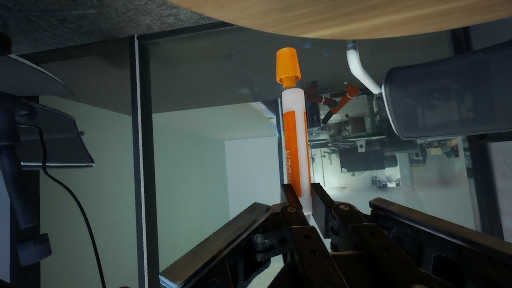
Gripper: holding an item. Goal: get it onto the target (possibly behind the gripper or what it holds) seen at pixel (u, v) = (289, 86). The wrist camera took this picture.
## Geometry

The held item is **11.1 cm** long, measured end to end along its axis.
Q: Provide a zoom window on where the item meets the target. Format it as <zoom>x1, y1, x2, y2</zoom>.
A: <zoom>250, 30, 350, 130</zoom>
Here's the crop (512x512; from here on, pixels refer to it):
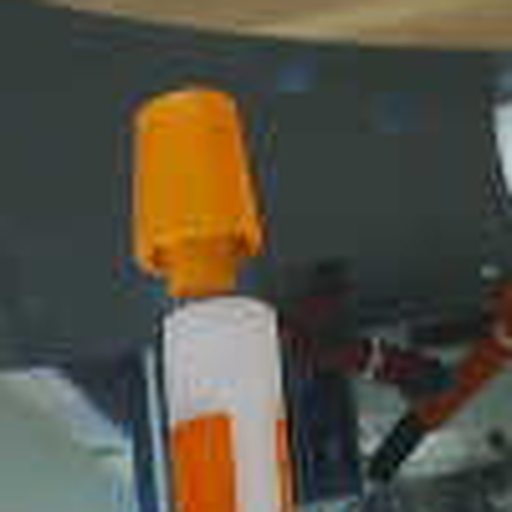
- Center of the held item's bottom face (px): (218, 319)
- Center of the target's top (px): (201, 290)
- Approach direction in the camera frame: [-0.08, -0.99, 0.07]
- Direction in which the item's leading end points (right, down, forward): [-0.05, -0.99, 0.16]
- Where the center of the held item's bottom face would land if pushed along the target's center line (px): (215, 287)
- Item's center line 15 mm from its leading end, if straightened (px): (227, 415)

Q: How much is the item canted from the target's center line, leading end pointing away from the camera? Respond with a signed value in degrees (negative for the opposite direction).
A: 5

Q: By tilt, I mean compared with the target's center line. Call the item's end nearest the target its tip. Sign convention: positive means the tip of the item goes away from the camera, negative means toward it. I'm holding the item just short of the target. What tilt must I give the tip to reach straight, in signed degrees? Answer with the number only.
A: -5

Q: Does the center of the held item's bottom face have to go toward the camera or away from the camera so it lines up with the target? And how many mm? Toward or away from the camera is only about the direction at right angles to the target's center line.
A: Hard to tell from this view: probably between 4 mm toward and 7 mm away. A closer look or another angle would help.

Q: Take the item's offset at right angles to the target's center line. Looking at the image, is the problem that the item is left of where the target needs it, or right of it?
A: It's right of it.

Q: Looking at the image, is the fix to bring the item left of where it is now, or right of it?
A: The fix is to bring it left.
